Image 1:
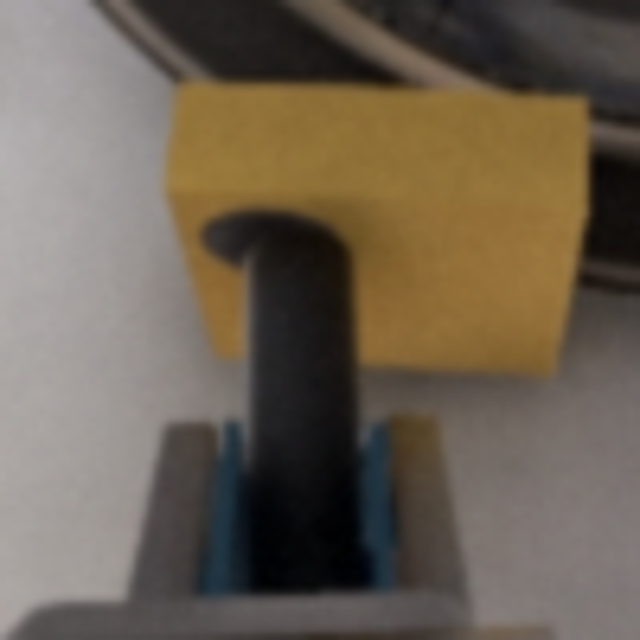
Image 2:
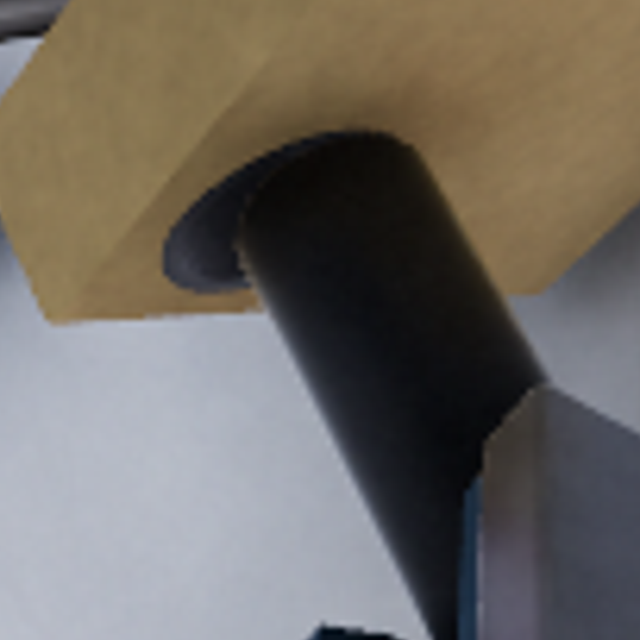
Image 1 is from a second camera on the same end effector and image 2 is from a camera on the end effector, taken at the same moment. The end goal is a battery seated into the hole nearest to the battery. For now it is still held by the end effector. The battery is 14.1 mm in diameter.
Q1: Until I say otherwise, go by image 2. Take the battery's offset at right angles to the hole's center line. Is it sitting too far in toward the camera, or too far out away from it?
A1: Too far in toward the camera
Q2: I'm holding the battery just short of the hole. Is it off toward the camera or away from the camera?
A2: It's off toward the camera.
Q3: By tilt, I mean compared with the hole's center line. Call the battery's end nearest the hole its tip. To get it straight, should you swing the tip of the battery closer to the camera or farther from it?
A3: closer
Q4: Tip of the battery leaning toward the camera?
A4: No
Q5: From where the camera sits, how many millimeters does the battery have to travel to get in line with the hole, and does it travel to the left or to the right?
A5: 2.9 mm, to the left
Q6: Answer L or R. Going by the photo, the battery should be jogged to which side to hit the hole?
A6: L
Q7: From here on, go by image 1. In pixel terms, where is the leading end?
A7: (299, 250)
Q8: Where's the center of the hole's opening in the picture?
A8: (273, 243)
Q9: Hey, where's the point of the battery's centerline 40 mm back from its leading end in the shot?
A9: (306, 534)
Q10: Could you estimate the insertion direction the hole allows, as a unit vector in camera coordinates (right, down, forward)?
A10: [0.09, -0.95, 0.30]
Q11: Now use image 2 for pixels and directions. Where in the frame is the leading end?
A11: (322, 189)
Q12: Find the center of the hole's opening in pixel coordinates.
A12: (286, 214)
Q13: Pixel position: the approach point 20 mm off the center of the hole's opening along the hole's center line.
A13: (413, 459)
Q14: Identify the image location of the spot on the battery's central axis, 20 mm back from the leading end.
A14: (445, 418)
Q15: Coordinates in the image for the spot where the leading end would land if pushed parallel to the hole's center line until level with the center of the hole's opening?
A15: (318, 183)
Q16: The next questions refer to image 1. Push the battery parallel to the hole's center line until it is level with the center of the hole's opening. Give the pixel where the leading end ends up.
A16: (300, 246)
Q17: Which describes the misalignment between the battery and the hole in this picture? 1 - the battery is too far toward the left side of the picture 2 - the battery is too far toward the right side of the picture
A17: 2
